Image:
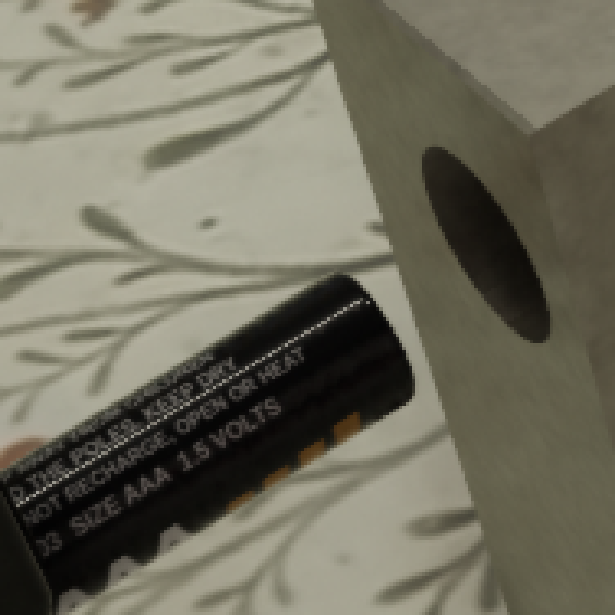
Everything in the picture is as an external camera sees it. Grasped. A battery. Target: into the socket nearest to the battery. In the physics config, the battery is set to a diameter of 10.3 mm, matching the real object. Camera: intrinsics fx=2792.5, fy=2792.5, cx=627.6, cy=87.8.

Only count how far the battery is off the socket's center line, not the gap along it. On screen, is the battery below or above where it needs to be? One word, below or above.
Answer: below
